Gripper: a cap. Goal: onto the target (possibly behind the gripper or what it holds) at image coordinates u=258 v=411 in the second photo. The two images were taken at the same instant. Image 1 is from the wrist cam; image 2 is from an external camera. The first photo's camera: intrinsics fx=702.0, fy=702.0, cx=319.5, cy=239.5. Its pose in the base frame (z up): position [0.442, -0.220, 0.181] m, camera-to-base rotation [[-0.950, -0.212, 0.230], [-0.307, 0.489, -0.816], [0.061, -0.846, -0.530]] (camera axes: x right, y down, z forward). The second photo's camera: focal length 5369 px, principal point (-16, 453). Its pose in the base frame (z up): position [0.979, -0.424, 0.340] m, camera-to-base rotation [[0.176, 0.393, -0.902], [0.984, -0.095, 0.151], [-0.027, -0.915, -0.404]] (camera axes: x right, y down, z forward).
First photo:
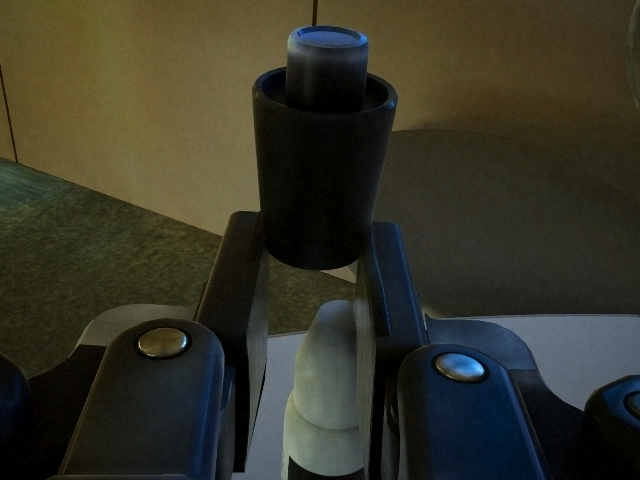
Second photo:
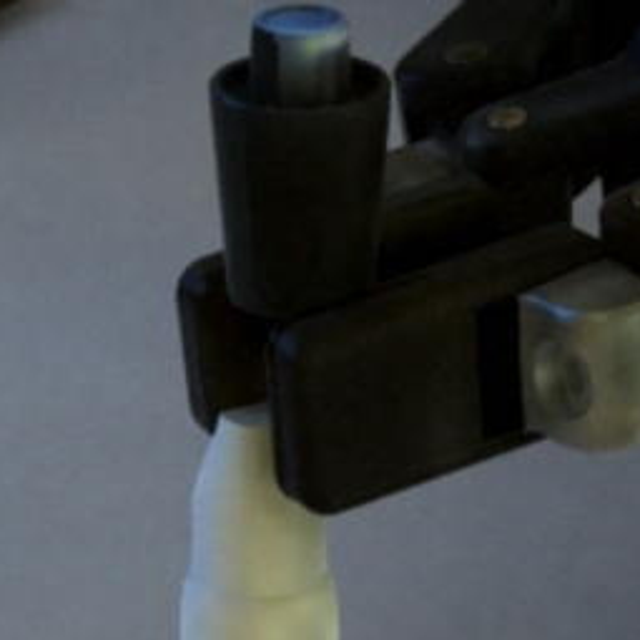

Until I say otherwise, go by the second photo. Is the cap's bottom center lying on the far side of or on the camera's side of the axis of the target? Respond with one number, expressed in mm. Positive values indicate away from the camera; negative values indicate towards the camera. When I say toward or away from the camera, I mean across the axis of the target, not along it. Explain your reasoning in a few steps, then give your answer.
The second photo: bottom at (300, 293), target at (258, 411)
The first photo: bottom at (314, 242), target at (342, 315)
Let g be the gap along the axis, d the offset away from the second photo's camera, and s the offset to the right in the second photo
s ≈ 4.5 mm
In the second photo it looks 12.4 mm out along the axis: 0.92 g + 0.4 d = 12.4
In the first photo it looks -5.1 mm across the axis (right is positive): 0.9 d - 0.44 s = -5.1
Solving: g = 15.0 mm, d = -3.5 mm
Answer: -3.5
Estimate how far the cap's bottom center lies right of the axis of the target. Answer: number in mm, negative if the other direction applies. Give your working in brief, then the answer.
Bottom at (300, 293), target at (258, 411)
Gap along the axis ≈ 15.0 mm
Pushed straight on, it lands at (301, 424)
Its miss has a component of 42.5 px right
Scale that way ≈ 9.36 px/mm
Offset = 42.5 / 9.36 = 4.5 mm
Answer: 4.5
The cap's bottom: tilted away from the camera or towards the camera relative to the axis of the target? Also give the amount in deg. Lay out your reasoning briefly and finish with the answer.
If it were straight, the cap would be seen about 68° from end-on
It's seen about 68° from end-on
Its rear end leans 68 - 68 = 0°
Answer: 0 deg
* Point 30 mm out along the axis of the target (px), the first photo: (358, 145)
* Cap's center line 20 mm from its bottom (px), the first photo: (323, 114)
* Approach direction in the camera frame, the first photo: [-0.06, 0.85, 0.53]
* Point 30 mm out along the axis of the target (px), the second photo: (256, 148)
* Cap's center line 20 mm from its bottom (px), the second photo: (300, 114)
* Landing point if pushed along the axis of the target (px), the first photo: (309, 321)
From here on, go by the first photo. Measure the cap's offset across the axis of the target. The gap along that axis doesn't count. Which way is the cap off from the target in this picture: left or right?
left
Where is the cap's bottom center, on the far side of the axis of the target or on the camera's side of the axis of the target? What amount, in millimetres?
2.4 mm to the camera's side
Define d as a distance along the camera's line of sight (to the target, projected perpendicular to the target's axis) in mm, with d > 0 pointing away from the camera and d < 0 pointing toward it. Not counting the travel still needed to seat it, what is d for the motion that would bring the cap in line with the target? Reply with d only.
2.4
